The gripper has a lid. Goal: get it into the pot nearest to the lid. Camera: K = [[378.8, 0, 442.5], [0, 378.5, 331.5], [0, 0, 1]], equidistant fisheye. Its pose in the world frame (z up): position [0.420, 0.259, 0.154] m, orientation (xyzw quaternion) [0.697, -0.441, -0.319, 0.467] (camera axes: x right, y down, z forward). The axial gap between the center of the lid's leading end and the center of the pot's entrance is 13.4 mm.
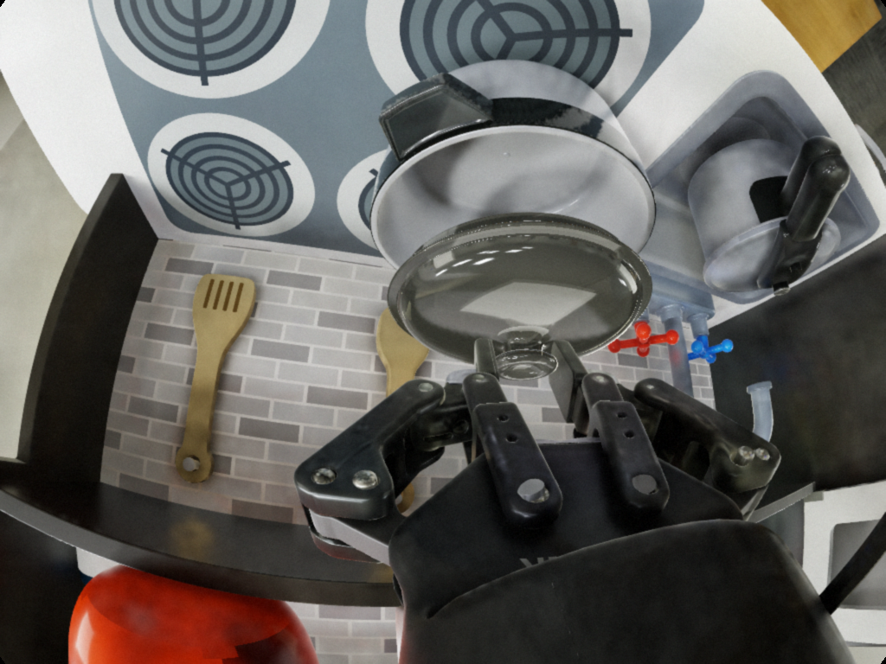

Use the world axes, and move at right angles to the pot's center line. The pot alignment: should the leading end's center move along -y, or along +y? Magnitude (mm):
+y, 15 mm

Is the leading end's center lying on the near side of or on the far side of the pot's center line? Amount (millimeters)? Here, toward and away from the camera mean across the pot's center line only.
Far side, 25 mm

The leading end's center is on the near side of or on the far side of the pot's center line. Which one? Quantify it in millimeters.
Far side, 25 mm

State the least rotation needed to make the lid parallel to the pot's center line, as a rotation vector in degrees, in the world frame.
[2, -4, 0]

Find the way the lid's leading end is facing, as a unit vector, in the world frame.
[-0.06, -0.03, -1.00]

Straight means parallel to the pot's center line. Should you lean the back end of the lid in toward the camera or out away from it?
away
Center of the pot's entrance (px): [514, 239]
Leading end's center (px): [519, 293]
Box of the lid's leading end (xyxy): [400, 210, 636, 341]
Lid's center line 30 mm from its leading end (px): [523, 351]
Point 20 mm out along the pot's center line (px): [517, 279]
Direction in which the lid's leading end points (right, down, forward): [0.04, -0.90, 0.43]
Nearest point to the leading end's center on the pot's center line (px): [516, 266]
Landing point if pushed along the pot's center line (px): [518, 268]
